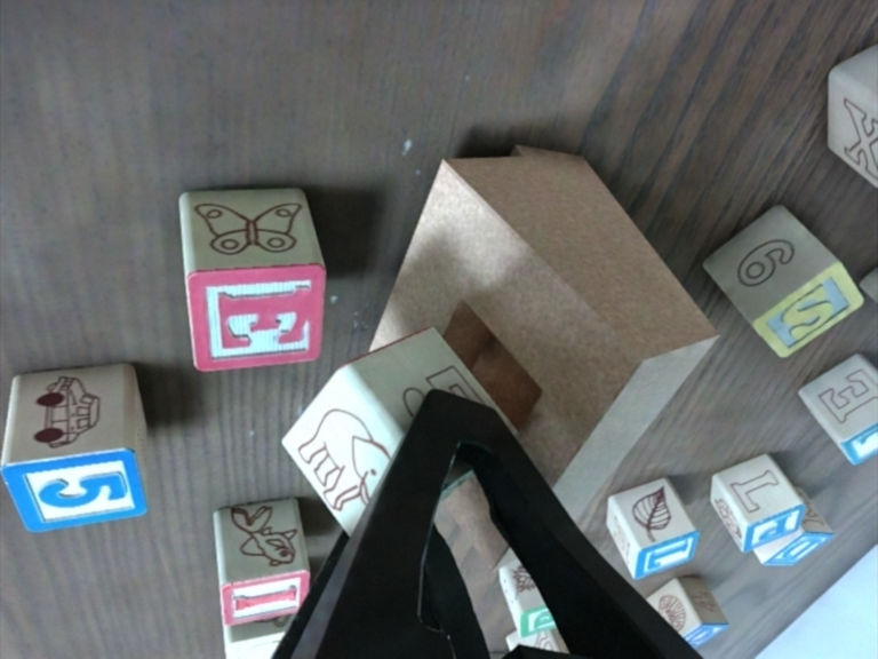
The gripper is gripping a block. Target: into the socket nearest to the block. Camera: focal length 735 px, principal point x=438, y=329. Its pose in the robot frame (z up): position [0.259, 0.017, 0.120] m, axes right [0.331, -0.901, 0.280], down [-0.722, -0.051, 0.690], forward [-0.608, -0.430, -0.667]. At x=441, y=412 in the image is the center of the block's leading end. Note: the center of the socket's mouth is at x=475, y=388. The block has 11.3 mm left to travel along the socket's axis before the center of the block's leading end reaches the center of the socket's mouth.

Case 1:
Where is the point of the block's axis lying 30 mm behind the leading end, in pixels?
x=351, y=466
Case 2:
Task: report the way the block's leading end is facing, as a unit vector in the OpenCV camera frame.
[0.58, -0.26, 0.77]
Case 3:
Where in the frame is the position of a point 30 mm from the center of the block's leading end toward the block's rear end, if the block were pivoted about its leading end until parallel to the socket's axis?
x=326, y=449
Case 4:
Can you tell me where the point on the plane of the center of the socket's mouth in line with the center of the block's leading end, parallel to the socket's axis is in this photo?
x=478, y=401
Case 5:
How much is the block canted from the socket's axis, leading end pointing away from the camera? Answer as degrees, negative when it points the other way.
12
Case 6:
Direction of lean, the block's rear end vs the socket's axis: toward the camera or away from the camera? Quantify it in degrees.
toward, 12°
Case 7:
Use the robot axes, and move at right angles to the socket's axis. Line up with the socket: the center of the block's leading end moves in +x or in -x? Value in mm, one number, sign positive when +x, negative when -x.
1.9
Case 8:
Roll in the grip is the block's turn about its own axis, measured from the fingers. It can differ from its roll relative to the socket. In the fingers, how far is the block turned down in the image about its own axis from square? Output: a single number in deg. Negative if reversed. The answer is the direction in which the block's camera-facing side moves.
7
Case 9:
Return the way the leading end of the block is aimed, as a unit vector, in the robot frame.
[-0.09, -0.84, -0.53]
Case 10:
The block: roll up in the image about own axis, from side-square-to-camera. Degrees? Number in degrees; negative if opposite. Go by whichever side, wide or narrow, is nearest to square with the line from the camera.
11
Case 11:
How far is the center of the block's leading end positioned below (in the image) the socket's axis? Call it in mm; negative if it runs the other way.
3.0
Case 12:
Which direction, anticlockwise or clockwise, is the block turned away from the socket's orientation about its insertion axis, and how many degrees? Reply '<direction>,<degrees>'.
clockwise,12
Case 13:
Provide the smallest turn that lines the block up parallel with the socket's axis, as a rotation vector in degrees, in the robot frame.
[-14, -2, 5]
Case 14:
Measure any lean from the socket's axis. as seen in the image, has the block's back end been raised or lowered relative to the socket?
it's been lowered.
